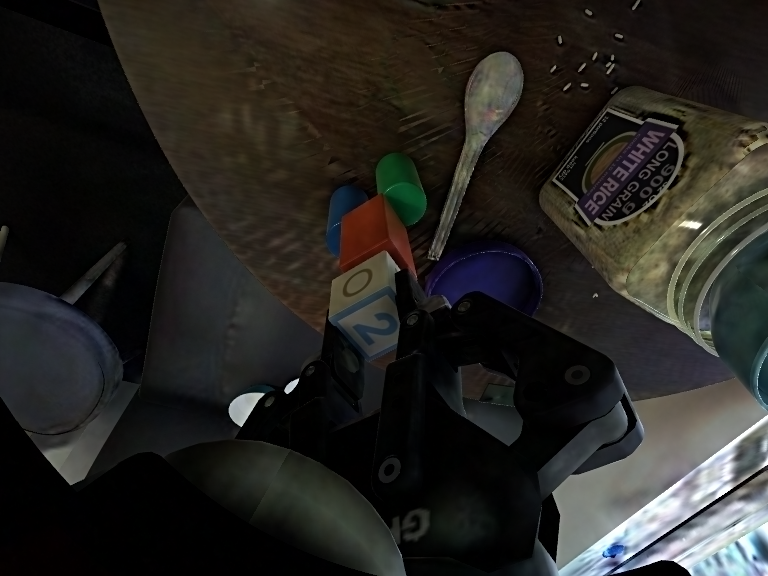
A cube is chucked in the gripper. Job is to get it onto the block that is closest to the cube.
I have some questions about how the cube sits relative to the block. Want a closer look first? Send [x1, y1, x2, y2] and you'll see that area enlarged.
[300, 180, 460, 340]
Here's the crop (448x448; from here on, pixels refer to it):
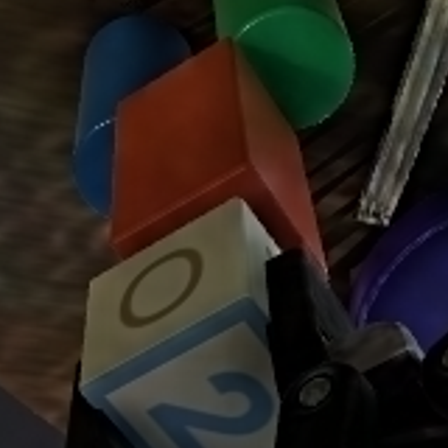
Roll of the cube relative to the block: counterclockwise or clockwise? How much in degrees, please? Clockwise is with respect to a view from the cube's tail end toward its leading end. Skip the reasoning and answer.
1° counterclockwise
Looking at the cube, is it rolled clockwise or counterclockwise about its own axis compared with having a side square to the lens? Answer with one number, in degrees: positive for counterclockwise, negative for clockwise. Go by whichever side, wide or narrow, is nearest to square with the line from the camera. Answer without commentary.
30
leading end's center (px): (211, 298)
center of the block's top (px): (221, 263)
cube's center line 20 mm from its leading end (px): (215, 369)
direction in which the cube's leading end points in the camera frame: [-0.05, -0.56, 0.82]
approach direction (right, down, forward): [-0.06, -0.56, 0.83]
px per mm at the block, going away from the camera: 4.7
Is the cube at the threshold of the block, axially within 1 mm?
no
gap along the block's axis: 11.3 mm
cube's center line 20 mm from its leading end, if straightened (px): (216, 369)
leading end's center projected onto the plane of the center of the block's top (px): (208, 263)
